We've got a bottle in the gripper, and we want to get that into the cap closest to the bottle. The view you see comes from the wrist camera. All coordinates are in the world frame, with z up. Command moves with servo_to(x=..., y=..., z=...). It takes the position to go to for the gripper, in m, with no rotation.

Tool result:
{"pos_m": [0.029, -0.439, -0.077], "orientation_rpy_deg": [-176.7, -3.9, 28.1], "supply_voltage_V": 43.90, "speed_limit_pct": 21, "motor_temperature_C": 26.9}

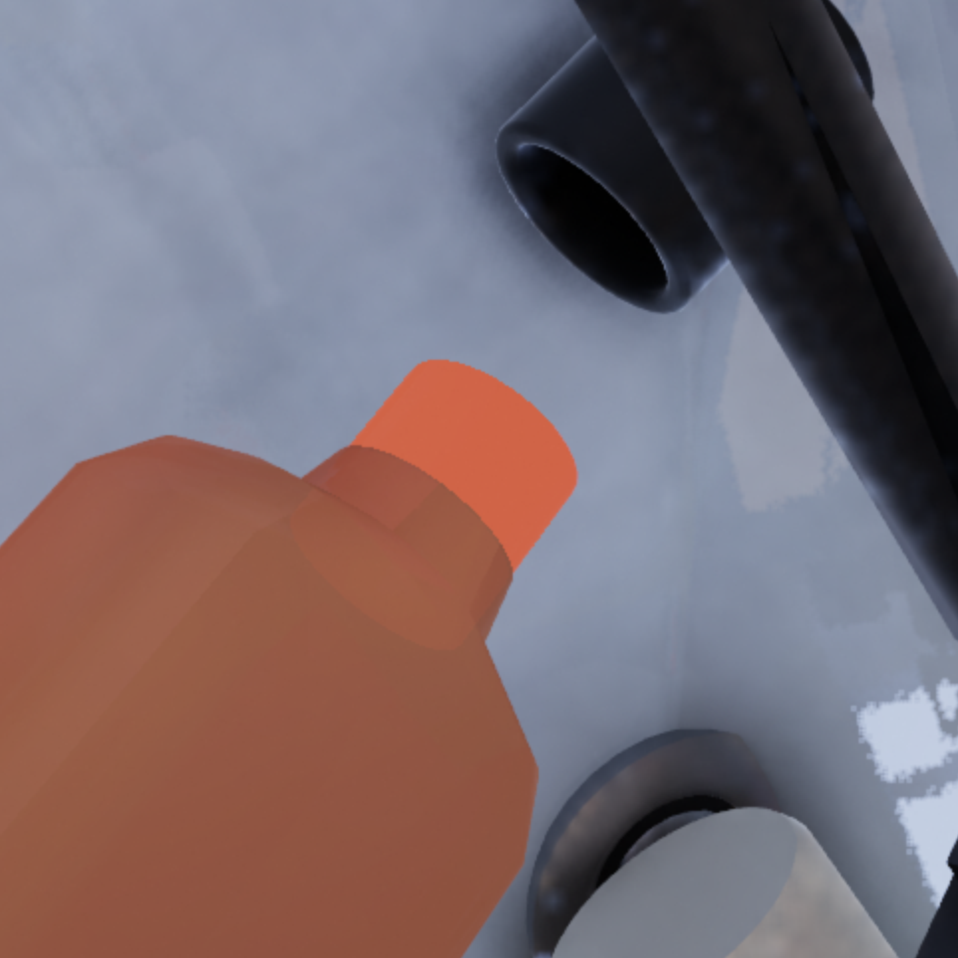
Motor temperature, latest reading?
26.9 C
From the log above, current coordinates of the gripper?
[0.029, -0.439, -0.077]
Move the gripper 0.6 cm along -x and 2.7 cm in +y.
servo_to(x=0.023, y=-0.412, z=-0.077)
